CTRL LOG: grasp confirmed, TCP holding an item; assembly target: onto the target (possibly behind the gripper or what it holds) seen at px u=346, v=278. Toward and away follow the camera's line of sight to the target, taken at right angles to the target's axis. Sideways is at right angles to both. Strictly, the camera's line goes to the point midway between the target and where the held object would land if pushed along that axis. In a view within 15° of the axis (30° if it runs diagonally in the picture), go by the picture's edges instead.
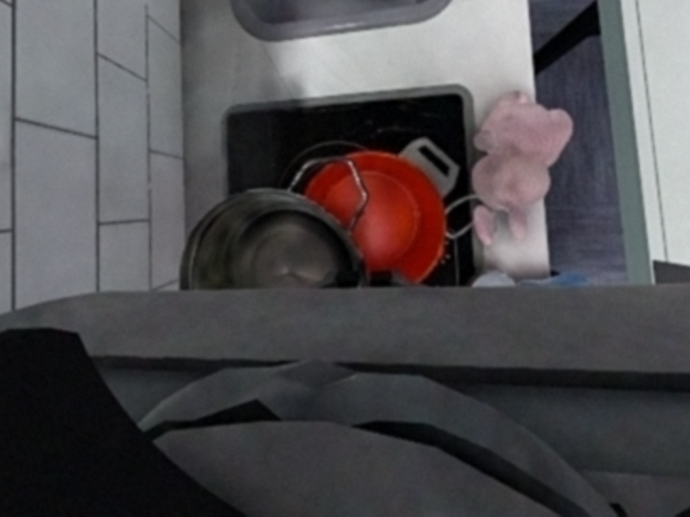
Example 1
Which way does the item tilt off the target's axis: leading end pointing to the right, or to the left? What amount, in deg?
right, 2 degrees

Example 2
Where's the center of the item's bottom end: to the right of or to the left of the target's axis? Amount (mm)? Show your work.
Leading end at (290, 271), target at (346, 278)
Gap along the axis ≈ 45.8 mm
Pushed straight on, it lands at (306, 256)
Its miss has a component of 44.8 px to the left
Scale that way ≈ 1.36 px/mm
Offset = 44.8 / 1.36 = 32.9 mm
Answer: left, 32.9 mm
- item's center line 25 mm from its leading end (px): (271, 288)
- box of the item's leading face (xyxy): [228, 203, 358, 338]
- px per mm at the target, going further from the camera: 1.3
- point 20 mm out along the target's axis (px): (343, 286)
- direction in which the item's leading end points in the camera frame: [0.22, -0.06, 0.97]
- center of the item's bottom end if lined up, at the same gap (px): (340, 300)
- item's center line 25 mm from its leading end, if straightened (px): (276, 284)
